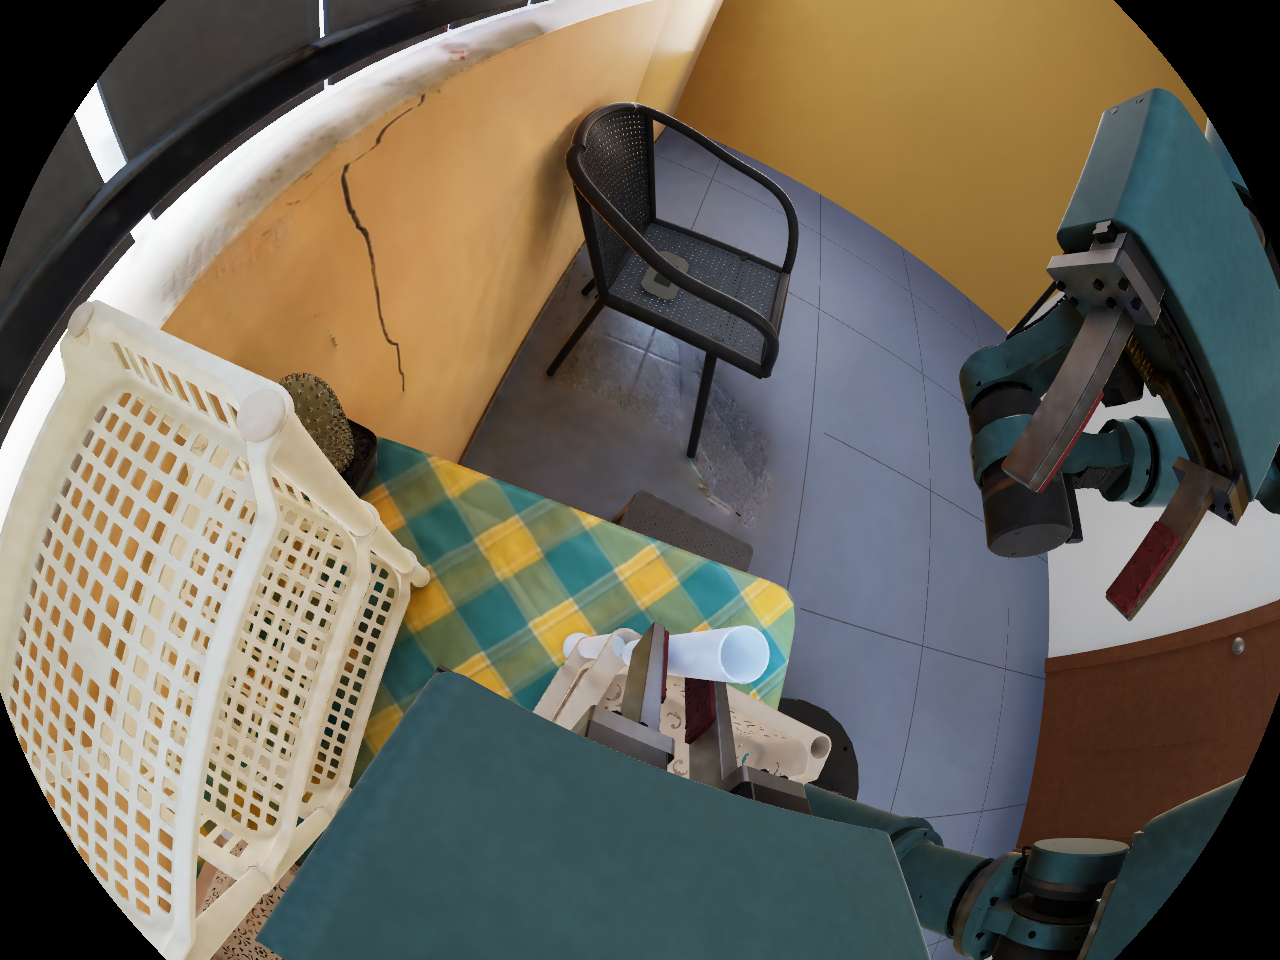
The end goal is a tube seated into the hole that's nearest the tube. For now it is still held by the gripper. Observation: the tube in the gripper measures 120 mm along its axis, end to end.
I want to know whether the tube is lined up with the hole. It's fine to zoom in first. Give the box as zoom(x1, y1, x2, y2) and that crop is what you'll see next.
zoom(590, 620, 690, 720)
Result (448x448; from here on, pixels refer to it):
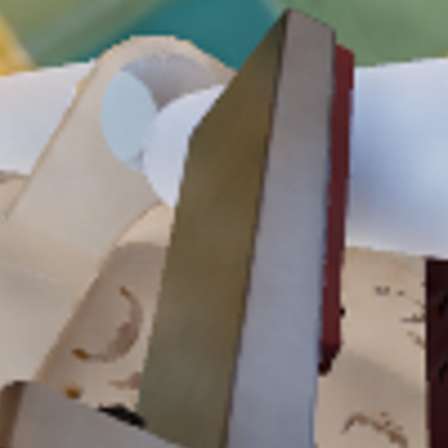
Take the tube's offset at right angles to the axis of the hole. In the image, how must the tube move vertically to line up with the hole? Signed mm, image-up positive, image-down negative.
+5.0 mm
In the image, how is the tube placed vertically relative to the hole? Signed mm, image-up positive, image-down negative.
-5.0 mm
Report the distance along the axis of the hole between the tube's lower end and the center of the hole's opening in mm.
Can't tell exactly when looking along the axis: roughly 0 to 24 mm. A side view would settle it.
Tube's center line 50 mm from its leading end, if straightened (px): x=342, y=157
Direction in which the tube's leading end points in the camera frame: [-0.28, 0.34, 0.90]
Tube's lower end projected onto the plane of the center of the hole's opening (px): x=174, y=153
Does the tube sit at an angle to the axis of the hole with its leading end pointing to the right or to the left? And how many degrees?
0°
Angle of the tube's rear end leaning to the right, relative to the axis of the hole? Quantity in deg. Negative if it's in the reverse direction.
0
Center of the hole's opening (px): x=163, y=114
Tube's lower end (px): x=203, y=154
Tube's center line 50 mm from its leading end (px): x=344, y=157
